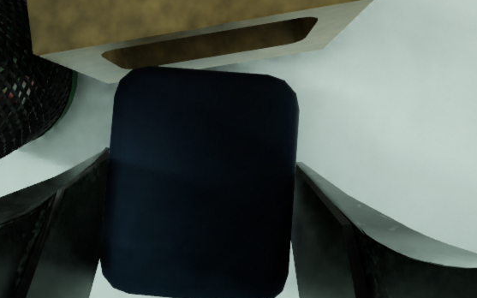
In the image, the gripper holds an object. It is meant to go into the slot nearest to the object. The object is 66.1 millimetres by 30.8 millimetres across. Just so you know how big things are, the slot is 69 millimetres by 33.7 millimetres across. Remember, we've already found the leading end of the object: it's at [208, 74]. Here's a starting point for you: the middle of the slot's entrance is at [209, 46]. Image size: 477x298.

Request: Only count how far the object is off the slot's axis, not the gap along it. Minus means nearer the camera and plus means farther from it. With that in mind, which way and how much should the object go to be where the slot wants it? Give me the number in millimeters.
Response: -14.8 mm
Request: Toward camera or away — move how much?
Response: 14.8 mm toward the camera.
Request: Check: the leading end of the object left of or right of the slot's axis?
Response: left
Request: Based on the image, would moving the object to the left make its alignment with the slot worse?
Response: Yes
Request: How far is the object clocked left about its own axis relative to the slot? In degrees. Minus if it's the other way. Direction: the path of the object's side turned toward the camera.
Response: -4.7
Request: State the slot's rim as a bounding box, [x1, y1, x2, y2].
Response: [94, 13, 322, 70]
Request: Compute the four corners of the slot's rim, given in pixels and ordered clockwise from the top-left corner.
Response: [94, 52], [322, 13], [302, 42], [126, 70]
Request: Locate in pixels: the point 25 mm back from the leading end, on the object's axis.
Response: [203, 139]
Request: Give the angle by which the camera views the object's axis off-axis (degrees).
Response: 80.5
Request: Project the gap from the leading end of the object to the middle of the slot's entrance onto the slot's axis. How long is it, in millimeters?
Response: 6.9 mm
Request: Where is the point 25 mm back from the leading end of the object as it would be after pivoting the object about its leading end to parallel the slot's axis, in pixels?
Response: [218, 139]
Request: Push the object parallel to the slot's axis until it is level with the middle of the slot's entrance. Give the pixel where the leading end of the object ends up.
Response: [206, 56]
